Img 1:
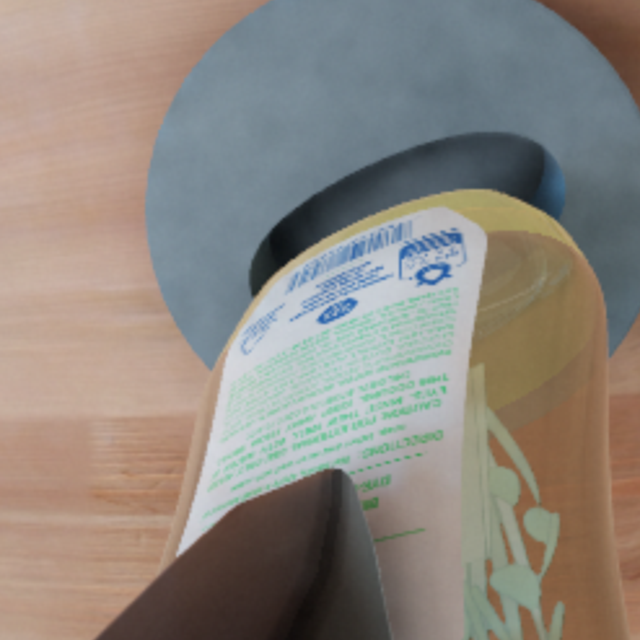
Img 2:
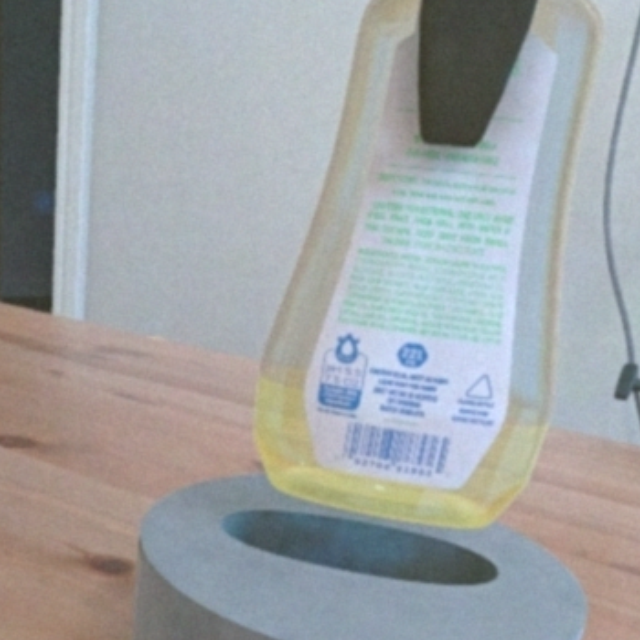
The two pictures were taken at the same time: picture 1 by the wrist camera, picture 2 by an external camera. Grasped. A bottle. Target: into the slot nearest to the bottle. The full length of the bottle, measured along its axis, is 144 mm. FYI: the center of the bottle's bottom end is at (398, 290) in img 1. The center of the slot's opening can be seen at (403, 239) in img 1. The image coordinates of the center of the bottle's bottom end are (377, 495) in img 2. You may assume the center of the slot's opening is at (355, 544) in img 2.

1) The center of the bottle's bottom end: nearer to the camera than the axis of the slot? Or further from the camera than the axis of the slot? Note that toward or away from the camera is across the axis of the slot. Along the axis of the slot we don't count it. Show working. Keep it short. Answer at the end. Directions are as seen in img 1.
Img 1: leading end at (398, 290), slot at (403, 239)
Img 2: leading end at (377, 495), slot at (355, 544)
Let g be the gap along the axis, d the offset away from img 1's camera, and s the offset to the right in img 1
s ≈ -0.7 mm
In img 1 it looks 11.0 mm out along the axis: 0.35 g + 0.94 d + 0.01 s = 11.0
In img 2 it looks 14.7 mm out along the axis: 0.93 g + 0.34 d + 0.16 s = 14.7
Solving: g = 13.5 mm, d = 6.7 mm
Final answer: Further
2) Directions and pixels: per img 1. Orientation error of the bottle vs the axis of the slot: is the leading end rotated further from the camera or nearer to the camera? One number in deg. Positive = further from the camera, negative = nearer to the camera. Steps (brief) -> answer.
If it were straight, the bottle would be seen about 25° from end-on
It's seen about 25° from end-on
Its tail end leans 25 - 25 = 0°
Final answer: 0
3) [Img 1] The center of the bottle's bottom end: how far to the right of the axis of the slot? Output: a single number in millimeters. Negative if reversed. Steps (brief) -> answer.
Leading end at (398, 290), slot at (403, 239)
Gap along the axis ≈ 13.6 mm
Pushed straight in, it lands at (399, 266)
Its miss has a component of 2.9 px to the left
Scale that way ≈ 4.37 px/mm
Offset = 2.9 / 4.37 = 0.7 mm
Final answer: -0.7
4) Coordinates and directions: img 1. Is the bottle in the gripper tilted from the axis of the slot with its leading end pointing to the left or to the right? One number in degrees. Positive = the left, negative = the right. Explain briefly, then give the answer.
Leading end at (398, 290)
50 mm back along its center line: (389, 429)
If it were straight, that would be at (393, 426)
The difference has a component of 3.6 px to the left
At about 6.47 px/mm, that's 3.6 / 6.47 = 0.6 mm
Its tail end leans asin(0.6 / 50) = 1° that way, so its leading end points to the right
Final answer: -1
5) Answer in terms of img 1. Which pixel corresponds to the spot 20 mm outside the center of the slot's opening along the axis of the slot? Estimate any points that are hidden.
(402, 274)
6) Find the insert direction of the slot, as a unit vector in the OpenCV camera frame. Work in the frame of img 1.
[0.03, -0.49, 0.87]
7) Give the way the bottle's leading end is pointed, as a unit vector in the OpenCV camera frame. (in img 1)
[0.04, -0.50, 0.86]
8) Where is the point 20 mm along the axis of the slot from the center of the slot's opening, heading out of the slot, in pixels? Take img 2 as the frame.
(368, 478)
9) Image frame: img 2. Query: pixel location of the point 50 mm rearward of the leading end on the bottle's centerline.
(416, 316)
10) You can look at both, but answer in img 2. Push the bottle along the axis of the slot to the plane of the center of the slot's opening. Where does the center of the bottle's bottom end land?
(369, 539)
